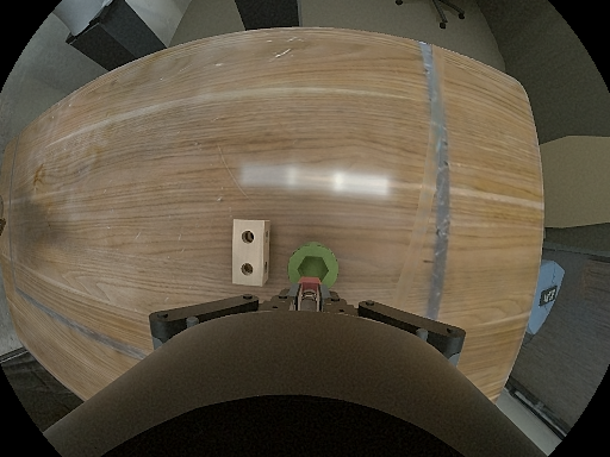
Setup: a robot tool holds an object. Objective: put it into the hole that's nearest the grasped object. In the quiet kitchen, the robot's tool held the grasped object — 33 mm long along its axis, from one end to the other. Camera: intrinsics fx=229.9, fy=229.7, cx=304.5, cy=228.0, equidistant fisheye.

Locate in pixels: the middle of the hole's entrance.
(313, 270)
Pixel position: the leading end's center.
(309, 289)
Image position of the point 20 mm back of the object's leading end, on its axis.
(308, 300)
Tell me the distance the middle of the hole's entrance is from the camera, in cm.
20.7 cm
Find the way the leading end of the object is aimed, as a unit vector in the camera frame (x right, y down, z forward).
[0.04, -0.13, 0.99]
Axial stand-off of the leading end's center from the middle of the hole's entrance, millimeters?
Unclear when looking along the axis: probably 9 to 30 mm. A look from the side would help.
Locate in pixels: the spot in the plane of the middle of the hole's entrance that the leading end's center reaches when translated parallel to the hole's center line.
(309, 282)
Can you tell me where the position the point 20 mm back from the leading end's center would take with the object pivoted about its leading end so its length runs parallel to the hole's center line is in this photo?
(309, 298)
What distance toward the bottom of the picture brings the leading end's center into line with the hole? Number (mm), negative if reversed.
-11.3
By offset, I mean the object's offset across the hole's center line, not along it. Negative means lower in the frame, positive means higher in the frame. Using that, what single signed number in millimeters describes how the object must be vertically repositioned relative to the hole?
+11.3 mm
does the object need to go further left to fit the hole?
no
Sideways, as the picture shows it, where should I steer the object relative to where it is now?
Further right
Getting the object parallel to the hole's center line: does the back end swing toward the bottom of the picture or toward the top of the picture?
up
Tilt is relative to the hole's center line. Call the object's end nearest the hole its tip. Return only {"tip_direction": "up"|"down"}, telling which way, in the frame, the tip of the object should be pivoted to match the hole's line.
{"tip_direction": "down"}
